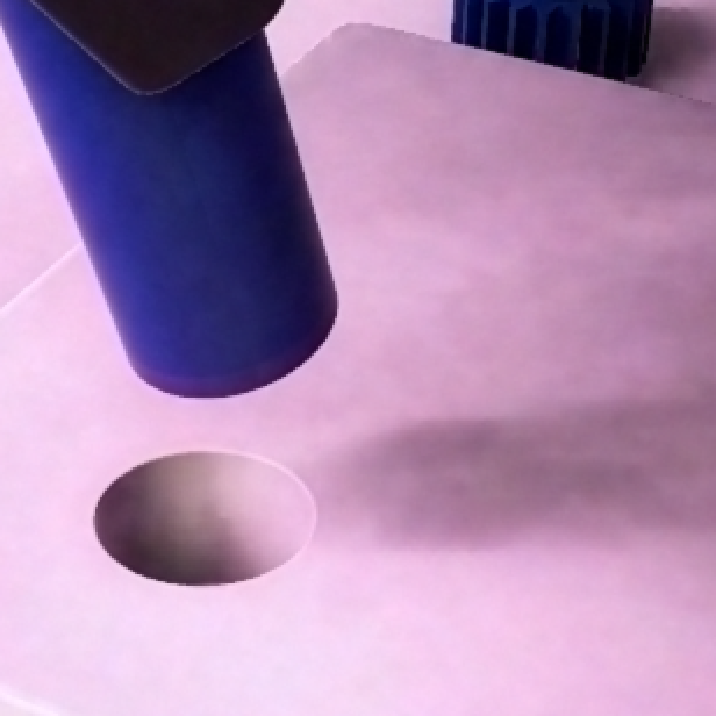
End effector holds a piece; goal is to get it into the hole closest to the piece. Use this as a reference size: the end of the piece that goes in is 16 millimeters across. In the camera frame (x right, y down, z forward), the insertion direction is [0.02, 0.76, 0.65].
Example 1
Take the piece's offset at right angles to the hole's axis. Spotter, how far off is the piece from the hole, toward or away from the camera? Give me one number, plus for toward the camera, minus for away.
-1.4 mm
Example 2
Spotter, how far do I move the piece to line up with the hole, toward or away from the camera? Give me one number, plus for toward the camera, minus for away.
+1.4 mm
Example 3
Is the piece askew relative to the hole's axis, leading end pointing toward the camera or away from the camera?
Away
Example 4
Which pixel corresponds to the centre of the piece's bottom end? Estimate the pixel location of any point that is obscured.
[232, 325]
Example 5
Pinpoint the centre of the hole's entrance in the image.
[204, 514]
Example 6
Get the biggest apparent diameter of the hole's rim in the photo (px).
217 px
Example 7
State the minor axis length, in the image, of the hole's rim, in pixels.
133 px
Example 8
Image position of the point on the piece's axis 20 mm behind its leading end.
[160, 102]
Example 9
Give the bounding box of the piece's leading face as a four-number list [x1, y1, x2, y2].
[126, 252, 339, 403]
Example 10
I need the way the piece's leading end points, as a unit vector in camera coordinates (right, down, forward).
[0.24, 0.64, 0.73]
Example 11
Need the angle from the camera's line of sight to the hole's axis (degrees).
52°
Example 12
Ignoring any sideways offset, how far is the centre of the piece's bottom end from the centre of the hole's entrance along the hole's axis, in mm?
16.1 mm
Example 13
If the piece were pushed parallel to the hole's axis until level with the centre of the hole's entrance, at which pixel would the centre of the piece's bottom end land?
[236, 502]
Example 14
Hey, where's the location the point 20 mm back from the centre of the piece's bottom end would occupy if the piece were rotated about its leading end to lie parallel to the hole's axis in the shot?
[225, 72]
